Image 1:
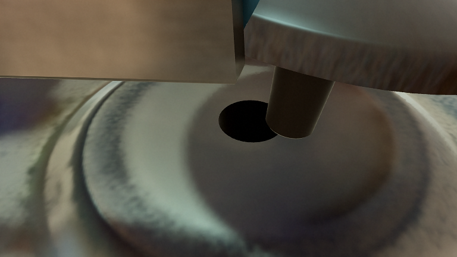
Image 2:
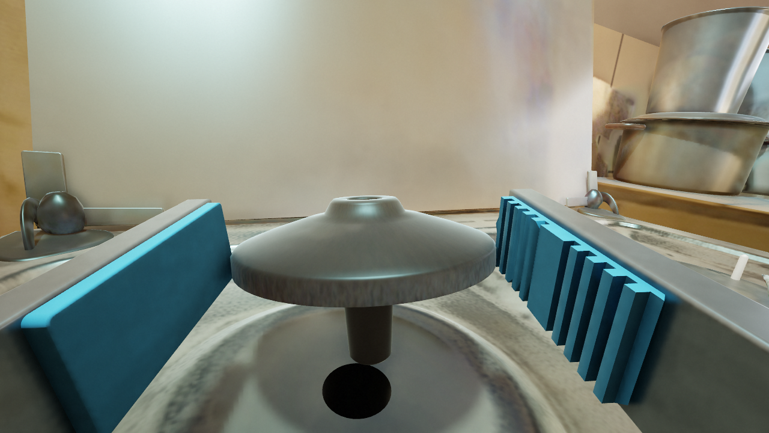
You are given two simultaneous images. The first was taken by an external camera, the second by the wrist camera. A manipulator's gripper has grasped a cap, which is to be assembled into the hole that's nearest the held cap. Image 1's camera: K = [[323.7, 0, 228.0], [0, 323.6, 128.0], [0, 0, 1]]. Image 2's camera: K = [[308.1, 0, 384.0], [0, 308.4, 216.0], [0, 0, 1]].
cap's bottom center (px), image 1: (288, 125)
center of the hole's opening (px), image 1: (251, 119)
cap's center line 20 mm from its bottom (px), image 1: (307, 64)
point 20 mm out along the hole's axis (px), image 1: (253, 65)
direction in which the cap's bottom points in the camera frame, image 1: [-0.13, 0.80, 0.59]
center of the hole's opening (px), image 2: (357, 388)
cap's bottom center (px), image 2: (370, 353)
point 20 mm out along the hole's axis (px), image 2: (361, 332)
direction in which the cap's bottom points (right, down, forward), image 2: [0.03, 0.99, 0.15]
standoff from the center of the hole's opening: 3.1 mm
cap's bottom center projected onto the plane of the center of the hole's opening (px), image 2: (369, 360)
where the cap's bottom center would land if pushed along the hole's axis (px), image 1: (287, 132)

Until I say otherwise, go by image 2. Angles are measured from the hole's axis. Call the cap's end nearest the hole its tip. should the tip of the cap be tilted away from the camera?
yes

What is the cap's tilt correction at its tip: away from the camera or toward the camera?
The tip needs 7° away from the camera.

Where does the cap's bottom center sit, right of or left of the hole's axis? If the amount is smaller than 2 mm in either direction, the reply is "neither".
right

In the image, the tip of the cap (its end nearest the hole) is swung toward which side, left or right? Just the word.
right

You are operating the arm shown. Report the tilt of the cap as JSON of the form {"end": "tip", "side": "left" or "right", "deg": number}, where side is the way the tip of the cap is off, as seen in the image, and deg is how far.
{"end": "tip", "side": "right", "deg": 7}

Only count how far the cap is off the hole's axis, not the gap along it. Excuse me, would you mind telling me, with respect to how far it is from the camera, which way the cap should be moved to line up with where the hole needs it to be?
Nearer the camera

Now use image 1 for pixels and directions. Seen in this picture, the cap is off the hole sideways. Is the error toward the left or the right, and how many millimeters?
Toward the right, 11.7 mm

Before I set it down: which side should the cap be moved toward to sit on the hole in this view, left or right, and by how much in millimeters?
Left, 11.7 millimeters
